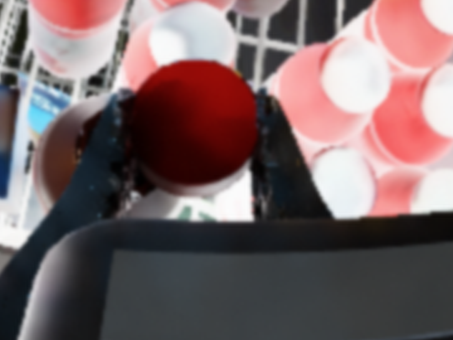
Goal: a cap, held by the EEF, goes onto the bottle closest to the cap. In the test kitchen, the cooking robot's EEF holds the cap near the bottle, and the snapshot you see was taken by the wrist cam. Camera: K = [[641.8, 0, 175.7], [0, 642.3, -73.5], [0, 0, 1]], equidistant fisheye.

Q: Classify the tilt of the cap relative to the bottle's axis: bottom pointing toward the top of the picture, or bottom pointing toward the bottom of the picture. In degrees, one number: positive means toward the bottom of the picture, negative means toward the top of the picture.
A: 0.0

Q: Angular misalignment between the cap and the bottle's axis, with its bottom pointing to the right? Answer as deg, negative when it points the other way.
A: 10.7

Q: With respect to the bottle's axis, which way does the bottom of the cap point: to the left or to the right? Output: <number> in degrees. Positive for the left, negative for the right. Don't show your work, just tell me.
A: -10.7

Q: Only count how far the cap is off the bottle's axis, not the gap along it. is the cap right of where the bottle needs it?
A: yes
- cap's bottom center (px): [194, 134]
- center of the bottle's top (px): [126, 145]
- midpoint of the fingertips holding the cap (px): [194, 103]
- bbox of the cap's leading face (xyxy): [129, 73, 258, 198]
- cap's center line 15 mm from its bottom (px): [195, 120]
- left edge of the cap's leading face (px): [128, 134]
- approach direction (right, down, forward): [-0.17, 0.49, 0.85]

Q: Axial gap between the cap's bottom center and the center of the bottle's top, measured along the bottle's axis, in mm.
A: Hard to tell when looking along the axis: roughly 4 to 22 mm. A side view would help.
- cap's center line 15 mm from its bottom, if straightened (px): [207, 120]
